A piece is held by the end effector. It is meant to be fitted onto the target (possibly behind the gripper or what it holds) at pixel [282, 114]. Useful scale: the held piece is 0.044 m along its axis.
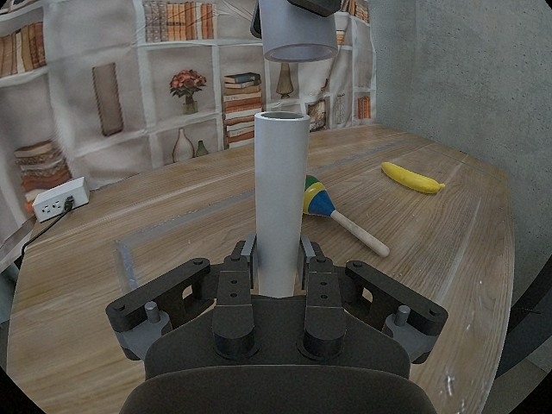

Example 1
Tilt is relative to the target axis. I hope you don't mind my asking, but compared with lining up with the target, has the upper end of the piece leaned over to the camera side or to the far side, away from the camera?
Far side
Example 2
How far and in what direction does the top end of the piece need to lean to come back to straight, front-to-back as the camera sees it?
10° toward the camera
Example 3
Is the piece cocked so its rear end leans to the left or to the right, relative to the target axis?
Left
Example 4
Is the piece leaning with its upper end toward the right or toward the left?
Its upper end is leaning toward the left.
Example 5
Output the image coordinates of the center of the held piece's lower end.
(301, 55)
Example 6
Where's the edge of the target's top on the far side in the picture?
(283, 110)
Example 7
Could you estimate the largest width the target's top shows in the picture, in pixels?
56 px
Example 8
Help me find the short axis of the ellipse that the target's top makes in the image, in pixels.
9 px
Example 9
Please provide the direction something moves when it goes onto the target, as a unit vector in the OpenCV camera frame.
[-0.01, 0.85, 0.53]
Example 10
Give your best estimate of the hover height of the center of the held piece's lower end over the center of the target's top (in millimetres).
29.3 mm
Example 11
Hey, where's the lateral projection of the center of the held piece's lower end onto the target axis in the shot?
(283, 54)
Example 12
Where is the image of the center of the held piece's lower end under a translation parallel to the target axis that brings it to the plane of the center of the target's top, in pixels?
(298, 115)
